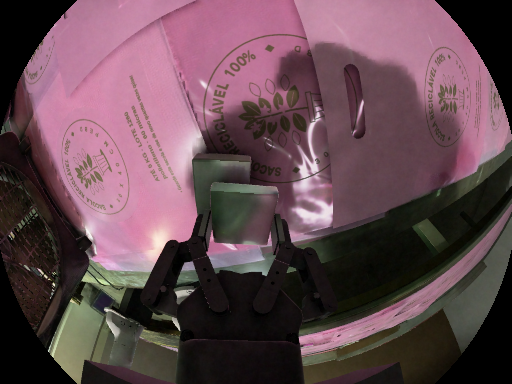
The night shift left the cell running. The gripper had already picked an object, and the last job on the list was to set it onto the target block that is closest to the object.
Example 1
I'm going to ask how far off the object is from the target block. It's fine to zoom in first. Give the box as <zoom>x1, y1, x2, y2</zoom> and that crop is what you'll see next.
<zoom>110, 130, 290, 310</zoom>
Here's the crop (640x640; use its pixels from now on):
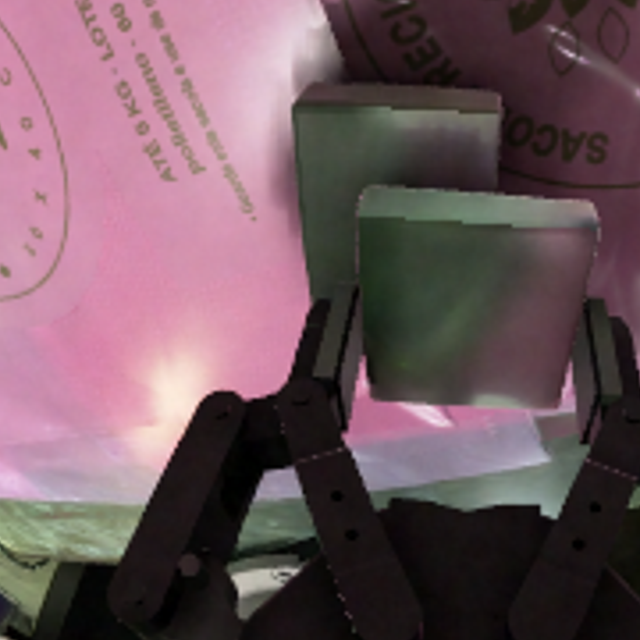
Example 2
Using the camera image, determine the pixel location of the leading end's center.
(471, 294)
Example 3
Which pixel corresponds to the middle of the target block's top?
(393, 239)
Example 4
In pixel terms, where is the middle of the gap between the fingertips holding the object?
(469, 317)
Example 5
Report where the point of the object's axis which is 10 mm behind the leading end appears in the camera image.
(470, 319)
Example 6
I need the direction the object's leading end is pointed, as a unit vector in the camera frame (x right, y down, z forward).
[-0.03, -0.58, 0.81]
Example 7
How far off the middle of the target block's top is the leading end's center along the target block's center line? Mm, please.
6 mm
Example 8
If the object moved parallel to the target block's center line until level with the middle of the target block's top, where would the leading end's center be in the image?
(472, 283)
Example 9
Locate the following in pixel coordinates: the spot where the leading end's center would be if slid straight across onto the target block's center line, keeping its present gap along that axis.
(390, 250)
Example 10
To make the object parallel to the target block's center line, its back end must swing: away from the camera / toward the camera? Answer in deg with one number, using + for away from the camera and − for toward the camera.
-4.1
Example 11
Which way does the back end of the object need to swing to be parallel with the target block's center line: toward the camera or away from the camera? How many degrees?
toward, 4.1 degrees
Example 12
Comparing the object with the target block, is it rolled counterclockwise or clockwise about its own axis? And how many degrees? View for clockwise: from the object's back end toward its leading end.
clockwise, 0.8 degrees
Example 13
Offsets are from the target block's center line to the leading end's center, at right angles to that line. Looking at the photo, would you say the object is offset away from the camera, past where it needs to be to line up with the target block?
Yes
